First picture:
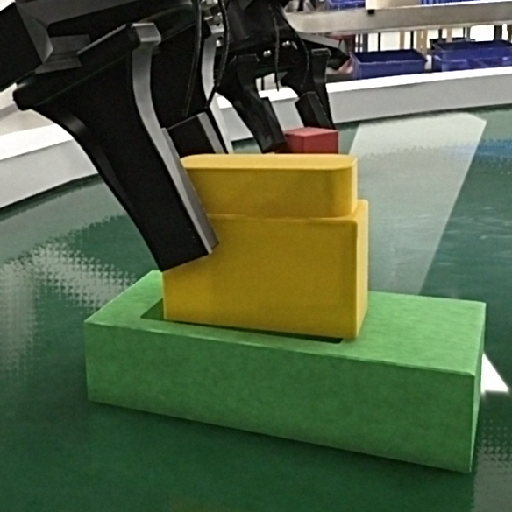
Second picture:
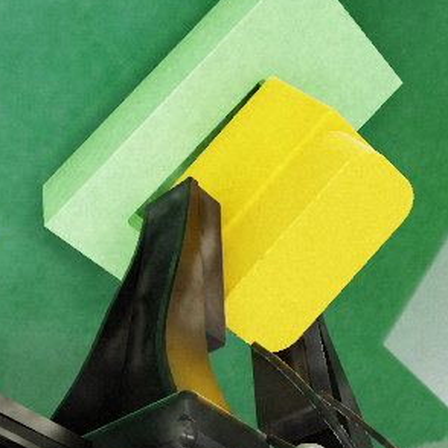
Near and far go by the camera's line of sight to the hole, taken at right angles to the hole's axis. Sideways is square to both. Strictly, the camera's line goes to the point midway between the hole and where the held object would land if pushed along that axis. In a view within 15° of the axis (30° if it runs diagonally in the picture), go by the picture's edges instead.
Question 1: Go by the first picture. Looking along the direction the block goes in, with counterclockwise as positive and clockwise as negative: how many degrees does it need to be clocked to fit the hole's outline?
-2°
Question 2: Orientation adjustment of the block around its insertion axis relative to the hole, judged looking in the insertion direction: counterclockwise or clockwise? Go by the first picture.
clockwise
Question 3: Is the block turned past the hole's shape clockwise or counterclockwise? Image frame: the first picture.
counterclockwise
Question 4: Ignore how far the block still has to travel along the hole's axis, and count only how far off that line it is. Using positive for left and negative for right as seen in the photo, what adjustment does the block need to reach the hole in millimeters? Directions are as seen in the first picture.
+5.6 mm
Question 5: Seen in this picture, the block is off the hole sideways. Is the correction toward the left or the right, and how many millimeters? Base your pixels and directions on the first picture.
Toward the left, 5.6 mm
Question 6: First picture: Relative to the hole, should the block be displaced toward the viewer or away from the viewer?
Away from the viewer
